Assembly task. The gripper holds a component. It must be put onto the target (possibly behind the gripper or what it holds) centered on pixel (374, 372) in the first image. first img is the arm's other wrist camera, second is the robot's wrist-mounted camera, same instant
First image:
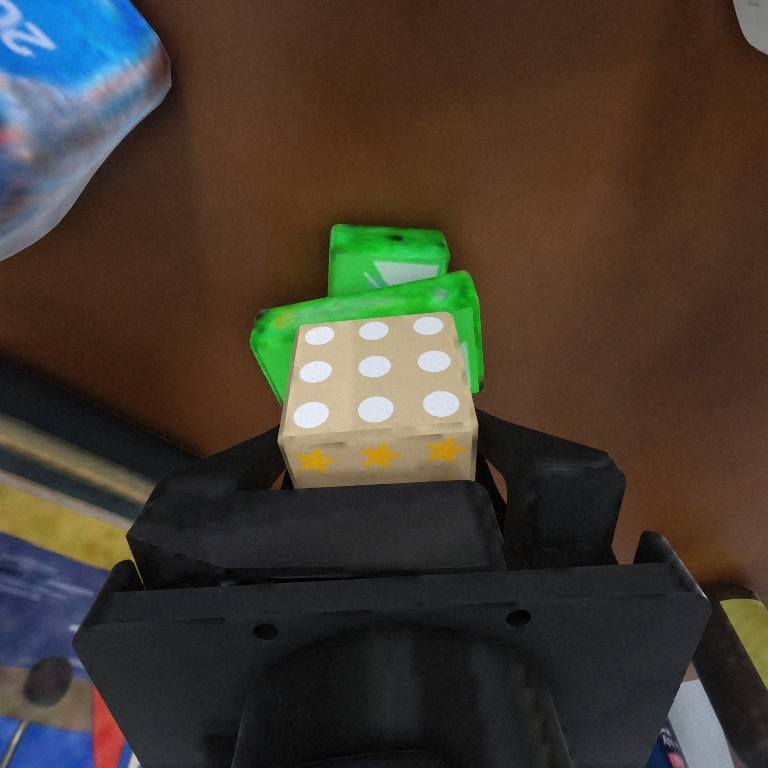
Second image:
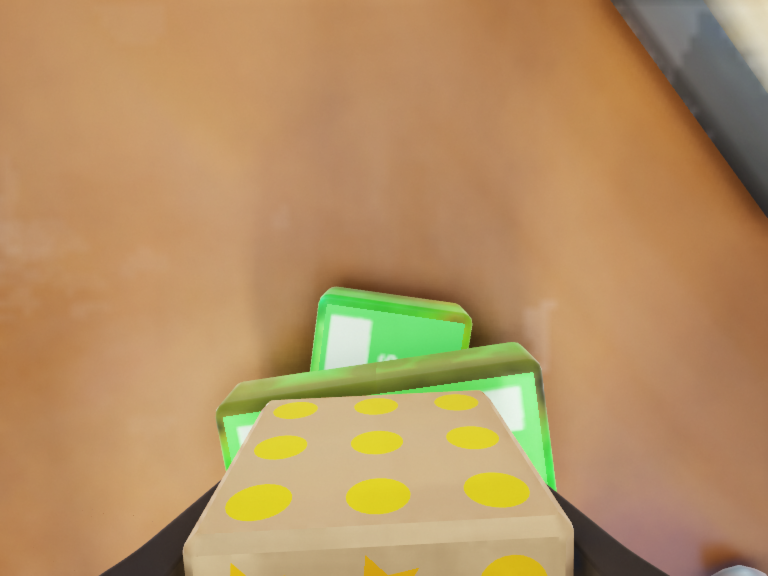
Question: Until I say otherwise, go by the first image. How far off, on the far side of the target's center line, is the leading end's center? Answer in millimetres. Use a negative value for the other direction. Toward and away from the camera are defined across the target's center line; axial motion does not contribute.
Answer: -3.7

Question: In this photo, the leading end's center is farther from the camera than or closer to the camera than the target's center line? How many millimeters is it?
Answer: Closer, 3.7 mm

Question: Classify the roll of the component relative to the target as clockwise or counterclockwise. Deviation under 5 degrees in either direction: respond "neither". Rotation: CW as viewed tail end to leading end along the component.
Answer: Clockwise

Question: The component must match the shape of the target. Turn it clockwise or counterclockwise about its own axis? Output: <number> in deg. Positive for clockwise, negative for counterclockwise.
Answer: -6

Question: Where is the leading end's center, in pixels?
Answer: (380, 373)

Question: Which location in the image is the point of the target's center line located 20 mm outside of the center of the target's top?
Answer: (376, 409)

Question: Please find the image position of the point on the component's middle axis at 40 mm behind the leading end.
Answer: (384, 457)

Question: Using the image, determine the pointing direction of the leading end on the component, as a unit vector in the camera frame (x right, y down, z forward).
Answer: [-0.03, -0.68, 0.73]

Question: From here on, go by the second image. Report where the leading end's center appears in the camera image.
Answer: (380, 496)

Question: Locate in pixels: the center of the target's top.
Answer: (389, 472)

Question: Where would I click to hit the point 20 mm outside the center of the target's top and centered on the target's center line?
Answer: (391, 519)

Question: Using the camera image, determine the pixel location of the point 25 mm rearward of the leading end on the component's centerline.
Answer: (382, 566)

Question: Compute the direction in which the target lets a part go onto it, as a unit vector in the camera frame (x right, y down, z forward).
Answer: [-0.01, -0.14, 0.99]

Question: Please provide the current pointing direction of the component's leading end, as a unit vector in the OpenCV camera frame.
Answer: [-0.02, -0.14, 0.99]

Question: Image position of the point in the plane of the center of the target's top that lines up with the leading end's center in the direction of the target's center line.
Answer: (380, 485)

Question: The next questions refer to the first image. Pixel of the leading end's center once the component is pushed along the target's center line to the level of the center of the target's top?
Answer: (380, 365)
